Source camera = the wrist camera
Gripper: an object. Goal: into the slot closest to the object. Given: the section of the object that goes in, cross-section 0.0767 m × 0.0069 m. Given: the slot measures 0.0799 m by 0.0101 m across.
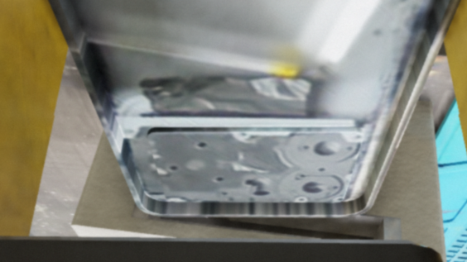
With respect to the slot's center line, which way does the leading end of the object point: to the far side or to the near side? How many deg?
0.8° to the near side
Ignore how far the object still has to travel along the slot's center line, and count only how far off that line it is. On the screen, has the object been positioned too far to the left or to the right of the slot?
It has been positioned too far to the left.
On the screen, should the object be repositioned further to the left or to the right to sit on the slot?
It should be repositioned further to the right.
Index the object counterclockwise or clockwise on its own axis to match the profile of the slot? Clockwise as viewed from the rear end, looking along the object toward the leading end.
clockwise
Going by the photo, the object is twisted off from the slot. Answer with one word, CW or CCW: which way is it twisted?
CCW
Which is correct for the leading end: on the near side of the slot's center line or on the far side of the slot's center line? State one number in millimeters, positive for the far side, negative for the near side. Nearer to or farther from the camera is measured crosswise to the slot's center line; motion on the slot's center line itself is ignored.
2.8
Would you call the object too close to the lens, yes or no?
No
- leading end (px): (252, 208)
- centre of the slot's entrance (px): (264, 217)
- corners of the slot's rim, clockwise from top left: (154, 191), (383, 218), (384, 246), (147, 217)
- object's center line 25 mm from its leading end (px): (252, 171)
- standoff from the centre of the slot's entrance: 1.2 mm
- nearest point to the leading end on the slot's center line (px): (264, 216)
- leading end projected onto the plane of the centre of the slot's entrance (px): (252, 209)
